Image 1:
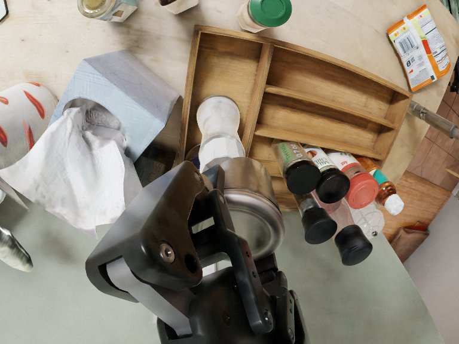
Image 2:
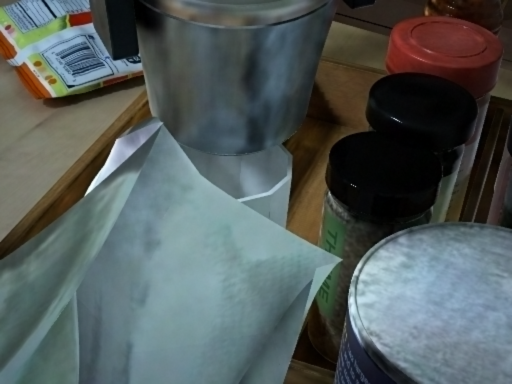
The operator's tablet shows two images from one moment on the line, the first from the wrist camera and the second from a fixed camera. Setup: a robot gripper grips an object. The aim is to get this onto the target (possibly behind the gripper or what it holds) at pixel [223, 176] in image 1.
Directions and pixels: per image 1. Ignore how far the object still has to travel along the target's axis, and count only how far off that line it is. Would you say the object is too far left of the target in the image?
No

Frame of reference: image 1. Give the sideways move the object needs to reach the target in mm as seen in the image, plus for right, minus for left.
-15.1 mm

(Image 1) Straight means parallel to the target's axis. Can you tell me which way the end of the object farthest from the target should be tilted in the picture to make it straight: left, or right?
Right

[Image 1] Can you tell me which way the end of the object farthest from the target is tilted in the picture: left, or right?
Left
